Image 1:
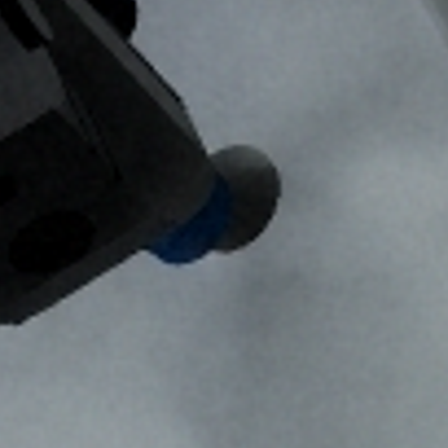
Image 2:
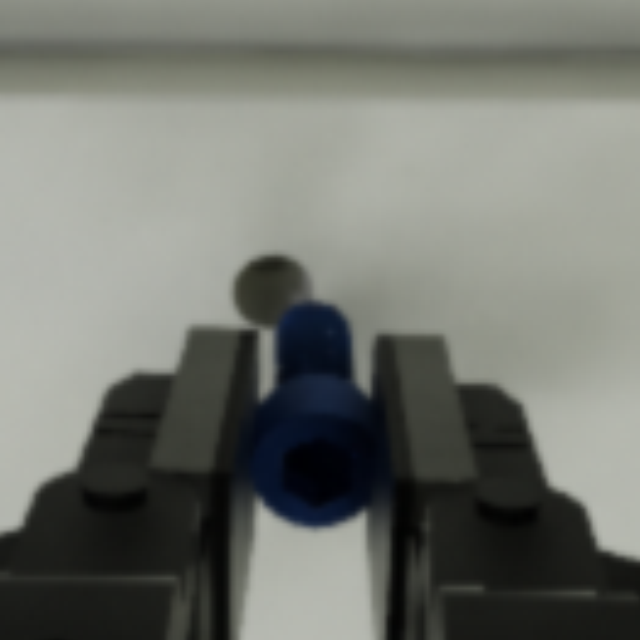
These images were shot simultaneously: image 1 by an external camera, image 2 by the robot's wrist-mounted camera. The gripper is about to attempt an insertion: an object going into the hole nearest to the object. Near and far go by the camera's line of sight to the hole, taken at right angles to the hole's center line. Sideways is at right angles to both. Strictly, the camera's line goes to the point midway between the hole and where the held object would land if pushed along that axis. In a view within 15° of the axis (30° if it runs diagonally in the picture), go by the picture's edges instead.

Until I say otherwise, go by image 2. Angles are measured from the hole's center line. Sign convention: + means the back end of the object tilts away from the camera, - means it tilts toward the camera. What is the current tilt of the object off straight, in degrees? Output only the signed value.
-3
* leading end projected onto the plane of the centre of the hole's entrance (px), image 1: (237, 244)
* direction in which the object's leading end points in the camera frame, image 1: [0.46, 0.38, 0.80]
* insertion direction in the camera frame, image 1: [0.47, 0.31, 0.83]
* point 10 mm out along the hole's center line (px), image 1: (162, 157)

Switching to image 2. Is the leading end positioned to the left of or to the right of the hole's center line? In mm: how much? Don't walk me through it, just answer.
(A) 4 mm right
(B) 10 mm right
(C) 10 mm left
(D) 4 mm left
A

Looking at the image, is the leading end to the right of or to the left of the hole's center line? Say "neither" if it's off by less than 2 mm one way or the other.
right
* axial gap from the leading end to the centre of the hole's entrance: 7 mm
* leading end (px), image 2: (313, 333)
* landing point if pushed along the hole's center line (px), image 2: (308, 303)
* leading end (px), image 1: (190, 217)
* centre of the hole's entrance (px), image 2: (273, 293)

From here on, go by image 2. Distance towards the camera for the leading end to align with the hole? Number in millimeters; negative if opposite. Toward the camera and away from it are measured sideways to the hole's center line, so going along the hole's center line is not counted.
2
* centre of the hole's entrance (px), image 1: (230, 198)

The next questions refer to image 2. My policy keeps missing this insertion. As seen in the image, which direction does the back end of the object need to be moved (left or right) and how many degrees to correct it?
Right, 3 degrees

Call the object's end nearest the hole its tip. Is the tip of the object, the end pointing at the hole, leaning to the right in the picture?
Yes
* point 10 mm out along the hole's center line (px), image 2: (278, 337)
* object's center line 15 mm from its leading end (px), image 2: (315, 400)

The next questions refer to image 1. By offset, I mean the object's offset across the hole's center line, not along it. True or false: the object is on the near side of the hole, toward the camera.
True

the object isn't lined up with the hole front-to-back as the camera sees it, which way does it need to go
back, away from the camera

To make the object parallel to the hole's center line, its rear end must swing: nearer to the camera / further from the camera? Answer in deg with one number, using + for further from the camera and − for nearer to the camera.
-2
